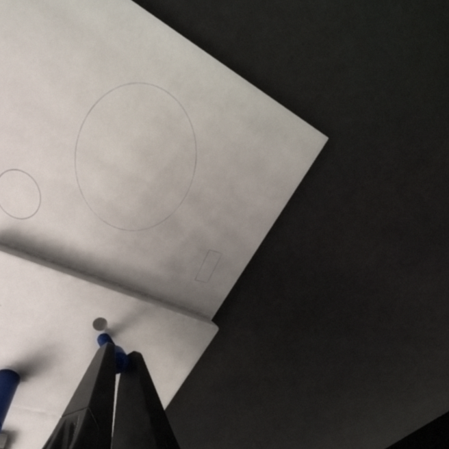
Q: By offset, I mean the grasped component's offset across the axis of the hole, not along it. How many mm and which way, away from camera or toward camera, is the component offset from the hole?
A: 8.8 mm away from the camera.
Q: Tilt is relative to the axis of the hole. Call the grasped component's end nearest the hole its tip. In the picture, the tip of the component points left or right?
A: left
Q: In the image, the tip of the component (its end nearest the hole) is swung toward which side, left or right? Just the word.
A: left
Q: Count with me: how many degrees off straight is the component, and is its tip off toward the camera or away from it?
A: 4 degrees, away from the camera.
